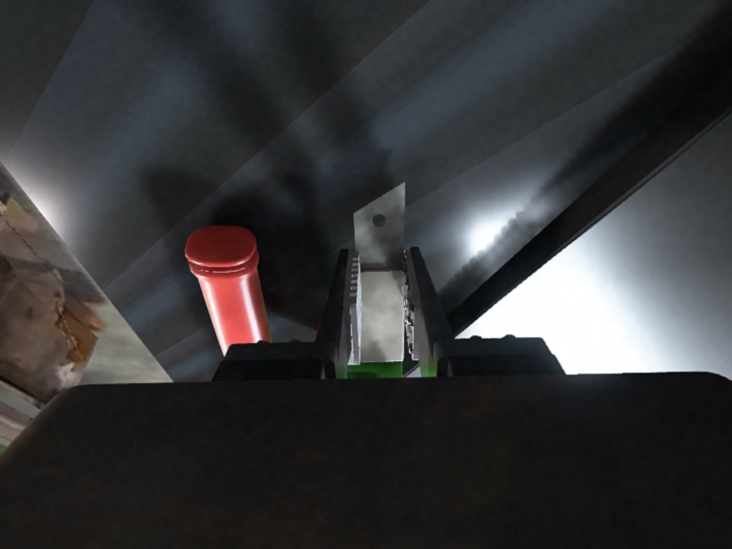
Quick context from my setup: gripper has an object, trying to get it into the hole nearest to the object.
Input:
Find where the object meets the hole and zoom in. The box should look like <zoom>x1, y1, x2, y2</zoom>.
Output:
<zoom>220, 210, 460, 450</zoom>
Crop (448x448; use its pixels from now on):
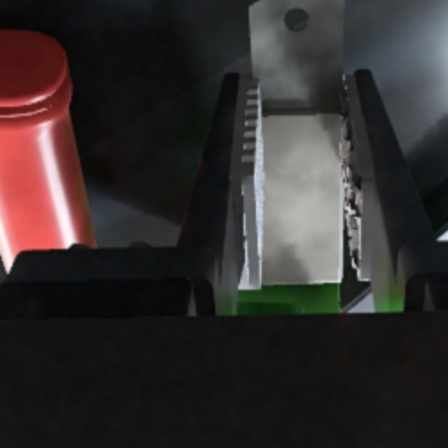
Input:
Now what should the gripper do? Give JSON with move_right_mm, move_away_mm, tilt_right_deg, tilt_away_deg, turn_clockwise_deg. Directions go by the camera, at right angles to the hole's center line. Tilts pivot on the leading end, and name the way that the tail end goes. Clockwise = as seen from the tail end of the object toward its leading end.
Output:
{"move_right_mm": -8.0, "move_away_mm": -6.4, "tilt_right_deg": 10, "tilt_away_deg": -18, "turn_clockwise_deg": 0}
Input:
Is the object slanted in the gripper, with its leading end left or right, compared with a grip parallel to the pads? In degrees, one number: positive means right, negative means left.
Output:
-1
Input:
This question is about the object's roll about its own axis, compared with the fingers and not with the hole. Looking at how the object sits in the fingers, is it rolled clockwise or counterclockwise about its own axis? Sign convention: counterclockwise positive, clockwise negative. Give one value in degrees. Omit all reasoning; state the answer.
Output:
1
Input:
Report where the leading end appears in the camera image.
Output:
(300,284)
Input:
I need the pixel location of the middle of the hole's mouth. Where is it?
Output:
(259,313)
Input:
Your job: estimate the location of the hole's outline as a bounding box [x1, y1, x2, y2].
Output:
[212, 300, 305, 325]
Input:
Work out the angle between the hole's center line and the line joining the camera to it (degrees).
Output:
23°
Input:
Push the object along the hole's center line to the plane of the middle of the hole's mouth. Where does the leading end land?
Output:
(295,298)
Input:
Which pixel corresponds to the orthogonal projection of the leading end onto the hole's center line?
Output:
(262,299)
